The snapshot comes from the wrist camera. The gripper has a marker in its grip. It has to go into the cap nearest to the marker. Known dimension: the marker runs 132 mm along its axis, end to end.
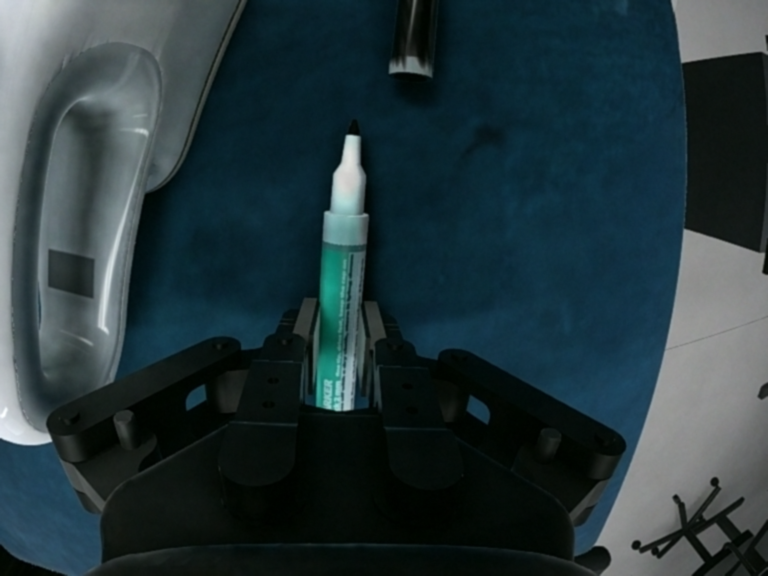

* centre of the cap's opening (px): (410,77)
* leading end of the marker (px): (354,119)
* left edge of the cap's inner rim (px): (393,76)
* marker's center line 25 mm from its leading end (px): (348,188)
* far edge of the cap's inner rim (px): (408,81)
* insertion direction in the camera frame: [0.10, -0.95, -0.30]
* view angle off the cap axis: 76.6°
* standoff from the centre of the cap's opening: 17.7 mm
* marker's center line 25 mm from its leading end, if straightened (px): (348,188)
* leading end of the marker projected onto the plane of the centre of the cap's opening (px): (359,72)
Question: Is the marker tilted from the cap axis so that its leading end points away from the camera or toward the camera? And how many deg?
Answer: 0.6° away
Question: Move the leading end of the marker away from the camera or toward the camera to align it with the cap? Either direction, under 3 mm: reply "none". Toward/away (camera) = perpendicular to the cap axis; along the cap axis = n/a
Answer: none
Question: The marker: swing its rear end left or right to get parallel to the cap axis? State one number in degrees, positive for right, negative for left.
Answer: 0.0
